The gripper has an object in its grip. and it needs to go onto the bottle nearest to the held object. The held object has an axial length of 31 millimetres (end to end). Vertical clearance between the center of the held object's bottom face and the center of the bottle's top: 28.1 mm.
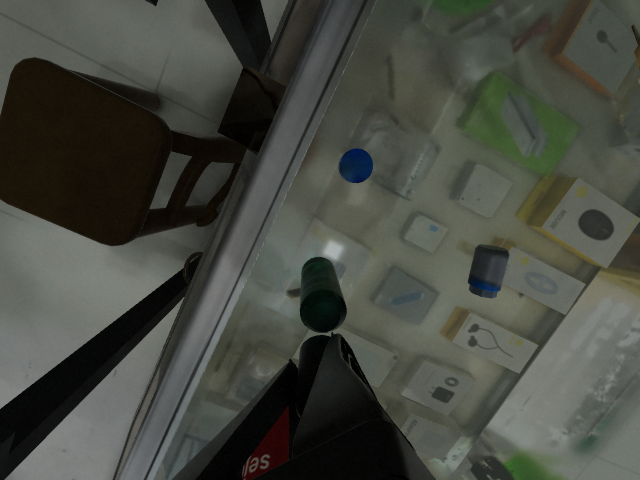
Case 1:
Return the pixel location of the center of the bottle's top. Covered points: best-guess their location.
(324, 317)

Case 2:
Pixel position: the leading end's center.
(321, 353)

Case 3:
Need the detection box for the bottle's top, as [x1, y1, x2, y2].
[306, 301, 341, 333]

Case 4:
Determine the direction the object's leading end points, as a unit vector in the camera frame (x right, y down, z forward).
[-0.02, -0.27, 0.96]

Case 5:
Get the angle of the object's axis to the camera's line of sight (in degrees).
37.7 degrees

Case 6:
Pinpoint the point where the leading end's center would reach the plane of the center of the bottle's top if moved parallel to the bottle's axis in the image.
(318, 323)

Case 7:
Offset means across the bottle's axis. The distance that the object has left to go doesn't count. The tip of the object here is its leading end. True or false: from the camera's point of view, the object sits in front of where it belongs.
False

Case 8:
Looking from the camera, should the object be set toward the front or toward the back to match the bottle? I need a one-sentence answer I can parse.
It should be set toward the front.
